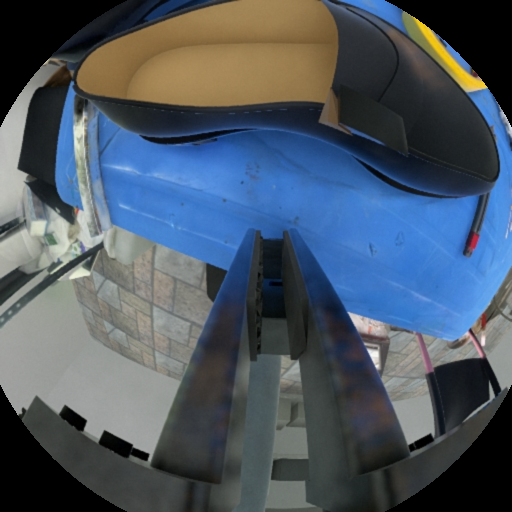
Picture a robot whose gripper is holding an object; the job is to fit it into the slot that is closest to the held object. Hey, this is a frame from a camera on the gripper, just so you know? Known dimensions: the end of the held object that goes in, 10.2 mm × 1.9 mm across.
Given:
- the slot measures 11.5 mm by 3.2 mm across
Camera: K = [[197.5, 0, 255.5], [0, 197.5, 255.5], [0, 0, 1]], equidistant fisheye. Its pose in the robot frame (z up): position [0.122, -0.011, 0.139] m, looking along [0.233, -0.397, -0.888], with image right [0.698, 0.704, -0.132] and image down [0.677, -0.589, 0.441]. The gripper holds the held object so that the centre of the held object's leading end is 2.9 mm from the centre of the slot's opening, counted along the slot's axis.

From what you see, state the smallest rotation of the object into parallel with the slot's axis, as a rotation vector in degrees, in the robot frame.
[0, 0, 0]
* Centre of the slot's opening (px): (283, 284)
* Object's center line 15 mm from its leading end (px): (272, 250)
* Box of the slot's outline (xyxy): [271, 281, 295, 286]
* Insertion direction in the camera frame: [0.02, 0.90, 0.44]
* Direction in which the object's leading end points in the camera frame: [0.01, 0.90, 0.44]
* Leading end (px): (271, 278)
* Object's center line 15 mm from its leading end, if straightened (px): (272, 250)
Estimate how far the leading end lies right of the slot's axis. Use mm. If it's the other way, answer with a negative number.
-6
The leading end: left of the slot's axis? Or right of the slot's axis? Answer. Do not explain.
Left
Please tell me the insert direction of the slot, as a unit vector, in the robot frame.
[0.72, -0.69, 0.00]
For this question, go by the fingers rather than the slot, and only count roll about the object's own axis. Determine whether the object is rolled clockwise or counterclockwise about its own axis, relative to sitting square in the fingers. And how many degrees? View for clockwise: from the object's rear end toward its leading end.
4° clockwise
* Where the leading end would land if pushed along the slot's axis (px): (271, 283)
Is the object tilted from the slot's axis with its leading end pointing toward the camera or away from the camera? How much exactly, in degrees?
0°
